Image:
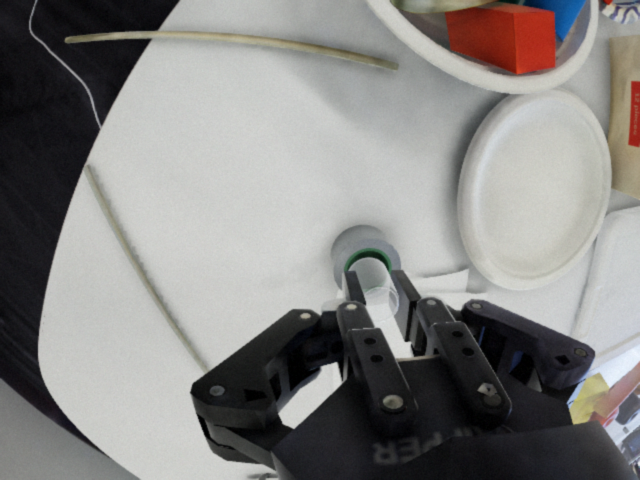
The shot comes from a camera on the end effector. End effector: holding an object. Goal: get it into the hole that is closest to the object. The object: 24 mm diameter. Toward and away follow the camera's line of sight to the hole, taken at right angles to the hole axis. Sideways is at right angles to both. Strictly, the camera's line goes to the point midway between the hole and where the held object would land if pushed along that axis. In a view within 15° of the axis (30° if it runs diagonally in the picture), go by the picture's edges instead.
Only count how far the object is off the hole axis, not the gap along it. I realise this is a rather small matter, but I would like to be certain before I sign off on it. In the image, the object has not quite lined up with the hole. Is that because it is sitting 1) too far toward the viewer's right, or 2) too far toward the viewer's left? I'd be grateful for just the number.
2
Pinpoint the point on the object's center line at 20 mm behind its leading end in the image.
(373, 292)
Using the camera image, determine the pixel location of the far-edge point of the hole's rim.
(374, 287)
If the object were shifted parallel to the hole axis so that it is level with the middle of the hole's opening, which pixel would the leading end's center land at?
(365, 271)
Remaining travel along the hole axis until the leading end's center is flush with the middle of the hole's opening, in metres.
0.007 m
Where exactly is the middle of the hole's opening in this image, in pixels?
(368, 270)
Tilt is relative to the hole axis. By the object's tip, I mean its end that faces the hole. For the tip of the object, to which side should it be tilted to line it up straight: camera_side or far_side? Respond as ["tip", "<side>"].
["tip", "camera_side"]
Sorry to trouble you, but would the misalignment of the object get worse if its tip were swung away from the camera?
Yes
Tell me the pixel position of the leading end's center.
(367, 277)
